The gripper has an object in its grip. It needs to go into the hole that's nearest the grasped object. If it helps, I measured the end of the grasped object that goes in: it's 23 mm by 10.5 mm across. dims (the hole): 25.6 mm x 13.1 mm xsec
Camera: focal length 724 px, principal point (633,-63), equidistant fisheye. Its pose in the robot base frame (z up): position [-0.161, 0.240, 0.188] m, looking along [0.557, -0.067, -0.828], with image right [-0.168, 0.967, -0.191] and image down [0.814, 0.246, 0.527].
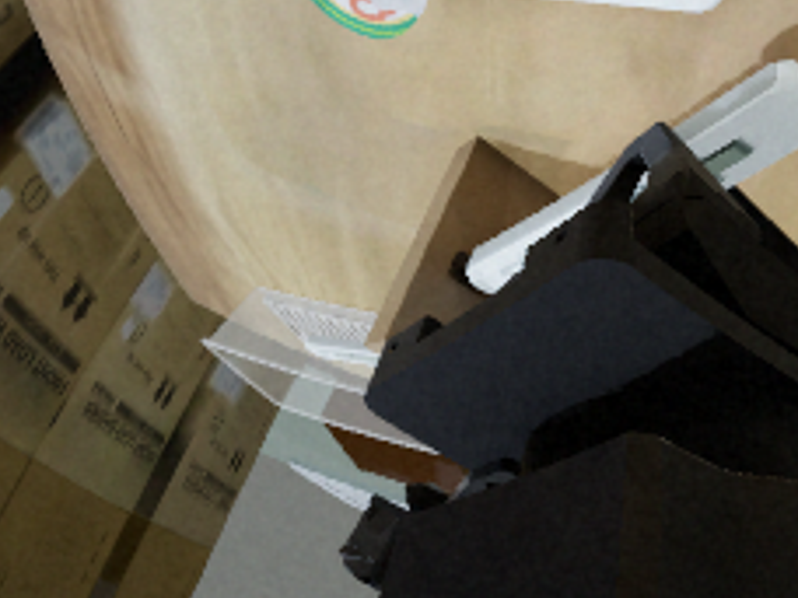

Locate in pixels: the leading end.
(483,278)
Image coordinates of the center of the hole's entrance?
(478,278)
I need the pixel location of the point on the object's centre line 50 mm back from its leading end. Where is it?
(562,237)
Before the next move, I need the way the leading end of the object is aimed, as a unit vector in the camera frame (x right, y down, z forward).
[-0.66, 0.58, 0.47]
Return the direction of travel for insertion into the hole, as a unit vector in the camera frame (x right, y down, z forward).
[-0.68, 0.53, 0.50]
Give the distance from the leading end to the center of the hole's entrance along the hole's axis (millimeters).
6.1 mm
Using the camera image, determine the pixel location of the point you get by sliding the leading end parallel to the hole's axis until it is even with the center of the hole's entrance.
(474,281)
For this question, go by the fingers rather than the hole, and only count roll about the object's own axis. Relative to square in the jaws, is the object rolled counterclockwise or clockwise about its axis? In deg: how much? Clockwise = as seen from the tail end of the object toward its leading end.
Counterclockwise, 5.7°
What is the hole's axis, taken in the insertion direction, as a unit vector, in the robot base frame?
[0.83, -0.56, 0.00]
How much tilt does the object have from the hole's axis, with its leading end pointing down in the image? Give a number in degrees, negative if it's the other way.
3.6
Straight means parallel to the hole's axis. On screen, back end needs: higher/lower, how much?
Lower, 3.6°
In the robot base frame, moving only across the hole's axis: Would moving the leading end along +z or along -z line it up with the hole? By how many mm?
-z, 2.2 mm
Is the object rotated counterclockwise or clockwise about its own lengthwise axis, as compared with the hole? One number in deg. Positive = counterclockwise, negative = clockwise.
1.4
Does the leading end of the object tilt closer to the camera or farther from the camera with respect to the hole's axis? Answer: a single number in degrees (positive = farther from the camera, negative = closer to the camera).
-0.2
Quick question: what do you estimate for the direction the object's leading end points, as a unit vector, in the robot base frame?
[0.85, -0.53, 0.04]
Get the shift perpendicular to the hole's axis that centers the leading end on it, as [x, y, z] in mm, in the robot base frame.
[0.6, 0.9, -2.2]
